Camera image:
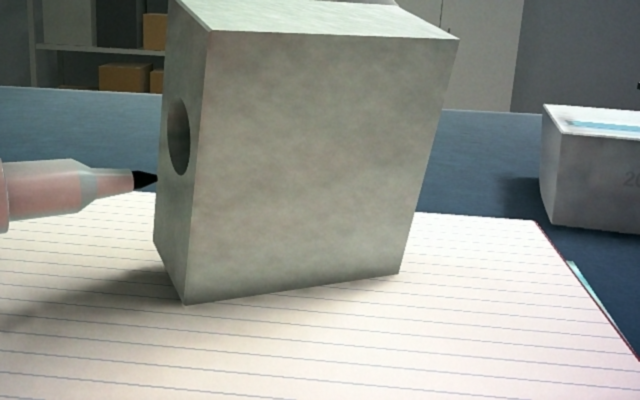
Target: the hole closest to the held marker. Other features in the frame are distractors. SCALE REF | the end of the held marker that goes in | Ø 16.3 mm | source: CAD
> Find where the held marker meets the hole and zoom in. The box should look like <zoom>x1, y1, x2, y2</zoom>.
<zoom>0, 40, 320, 360</zoom>
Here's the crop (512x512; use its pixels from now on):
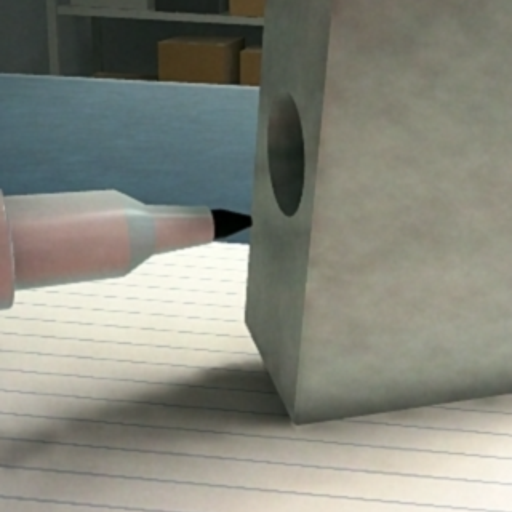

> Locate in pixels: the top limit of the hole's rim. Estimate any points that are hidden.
(281, 88)

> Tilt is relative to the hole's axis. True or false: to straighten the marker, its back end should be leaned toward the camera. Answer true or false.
false

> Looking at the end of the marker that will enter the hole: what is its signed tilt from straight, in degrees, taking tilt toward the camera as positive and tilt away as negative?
-4°

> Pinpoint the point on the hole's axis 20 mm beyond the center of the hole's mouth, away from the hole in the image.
(141, 158)

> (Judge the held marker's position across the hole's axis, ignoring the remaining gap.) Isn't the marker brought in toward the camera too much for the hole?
Yes

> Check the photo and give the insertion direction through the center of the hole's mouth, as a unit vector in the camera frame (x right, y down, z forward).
[0.88, -0.08, 0.46]

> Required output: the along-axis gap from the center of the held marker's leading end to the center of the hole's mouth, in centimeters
0.6 cm

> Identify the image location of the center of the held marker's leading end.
(250, 221)

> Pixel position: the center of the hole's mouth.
(285, 153)

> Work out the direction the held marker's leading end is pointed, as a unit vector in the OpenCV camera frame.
[0.85, -0.11, 0.52]

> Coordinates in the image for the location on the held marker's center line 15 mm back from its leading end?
(141, 231)

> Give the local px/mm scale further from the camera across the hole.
2.0

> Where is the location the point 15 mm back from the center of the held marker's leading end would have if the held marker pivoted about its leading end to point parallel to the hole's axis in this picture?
(139, 227)

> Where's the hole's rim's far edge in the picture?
(267, 155)

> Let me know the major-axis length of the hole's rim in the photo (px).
128 px

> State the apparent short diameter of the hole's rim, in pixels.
37 px
